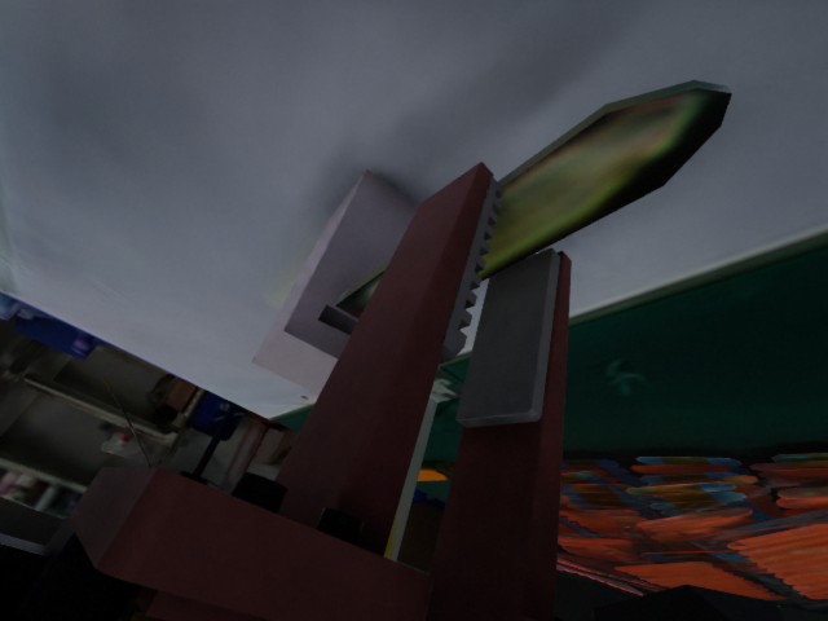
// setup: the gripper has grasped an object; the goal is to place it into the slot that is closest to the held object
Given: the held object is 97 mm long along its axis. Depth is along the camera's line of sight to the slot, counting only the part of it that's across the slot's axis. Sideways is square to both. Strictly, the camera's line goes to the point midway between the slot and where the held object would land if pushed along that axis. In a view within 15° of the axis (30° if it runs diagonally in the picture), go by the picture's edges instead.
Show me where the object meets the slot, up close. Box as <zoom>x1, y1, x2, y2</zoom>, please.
<zoom>260, 170, 520, 430</zoom>
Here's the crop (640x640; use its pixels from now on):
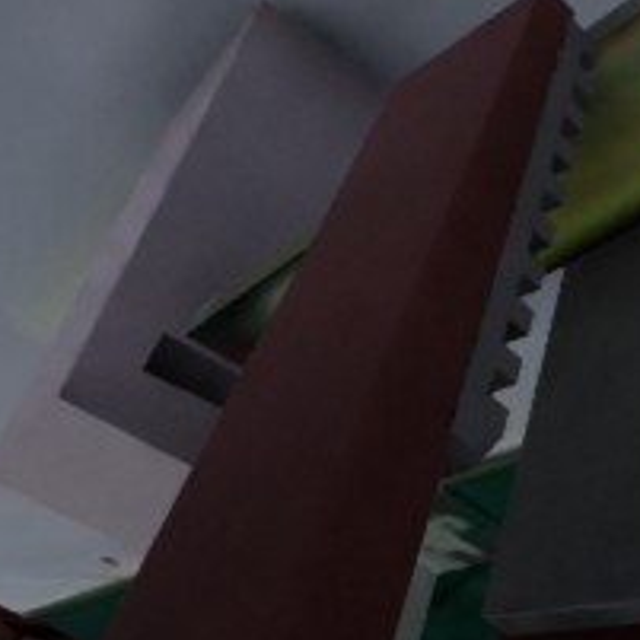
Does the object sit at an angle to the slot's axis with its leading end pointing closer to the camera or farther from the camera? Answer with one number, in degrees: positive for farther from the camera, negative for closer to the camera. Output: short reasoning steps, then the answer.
Leading end at [248, 361]
50 mm back along its center line: [574, 156]
If it were straight, that would be at [506, 168]
The difference has a component of 72.7 px farther from the camera
At about 7.0 px/mm, that's 72.7 / 7.0 = 10.4 mm
Its rear end leans asin(10.4 / 50) = 12° that way, so its leading end points closer to the camera
So: -12
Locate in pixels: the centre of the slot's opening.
[219, 388]
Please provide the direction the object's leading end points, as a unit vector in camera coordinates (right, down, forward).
[-0.68, 0.39, 0.62]
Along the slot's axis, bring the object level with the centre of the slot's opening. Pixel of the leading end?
[218, 383]
